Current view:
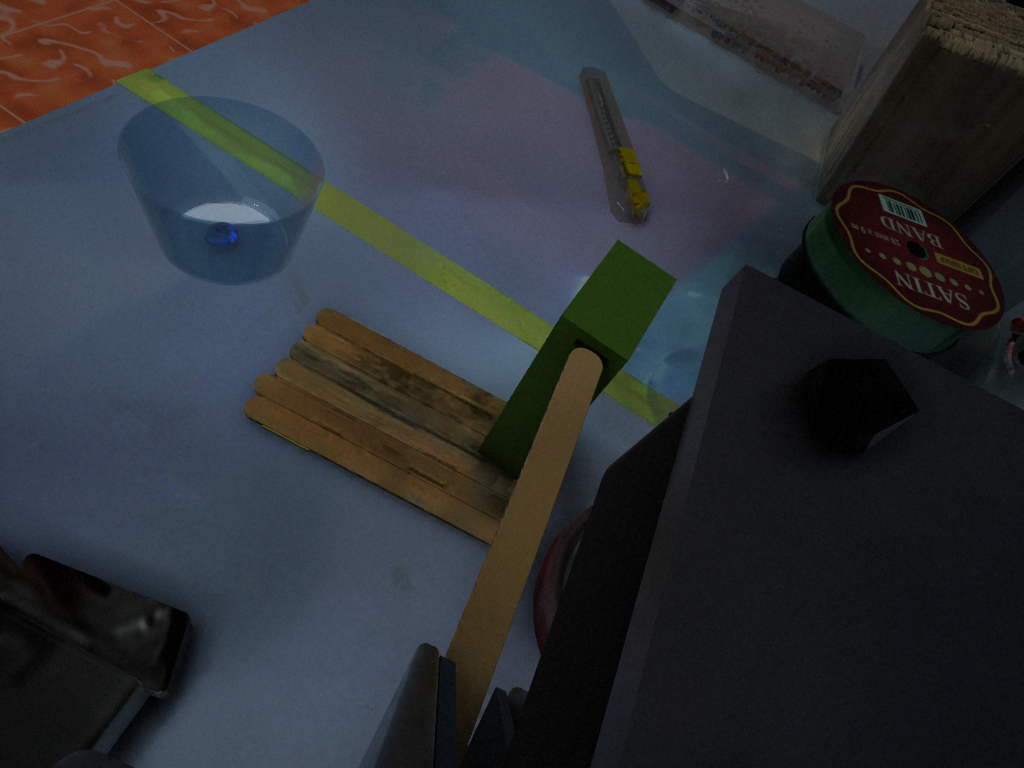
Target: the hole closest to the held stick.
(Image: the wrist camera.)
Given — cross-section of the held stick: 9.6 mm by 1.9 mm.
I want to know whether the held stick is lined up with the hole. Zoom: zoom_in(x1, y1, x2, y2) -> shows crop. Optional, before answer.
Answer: zoom_in(450, 280, 650, 480)
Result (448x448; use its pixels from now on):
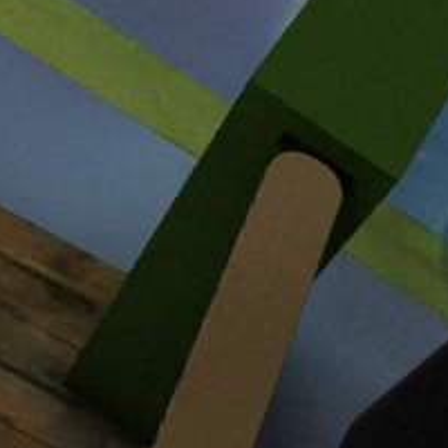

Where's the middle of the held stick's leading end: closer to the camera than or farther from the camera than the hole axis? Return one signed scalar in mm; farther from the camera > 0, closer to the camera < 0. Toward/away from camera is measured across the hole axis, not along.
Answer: -4

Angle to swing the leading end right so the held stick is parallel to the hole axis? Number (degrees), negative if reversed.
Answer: +9

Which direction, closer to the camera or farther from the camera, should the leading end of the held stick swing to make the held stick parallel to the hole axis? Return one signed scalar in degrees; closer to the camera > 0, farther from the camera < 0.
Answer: -1

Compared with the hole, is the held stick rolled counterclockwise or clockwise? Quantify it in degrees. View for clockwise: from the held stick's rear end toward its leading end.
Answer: 1 deg clockwise
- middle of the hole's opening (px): [316, 162]
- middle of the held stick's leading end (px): [312, 162]
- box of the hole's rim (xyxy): [275, 130, 358, 194]
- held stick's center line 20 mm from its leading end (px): [264, 288]
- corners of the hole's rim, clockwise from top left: [285, 130], [358, 180], [347, 194], [275, 144]
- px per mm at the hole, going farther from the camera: 5.5
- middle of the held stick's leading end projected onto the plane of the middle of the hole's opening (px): [326, 141]
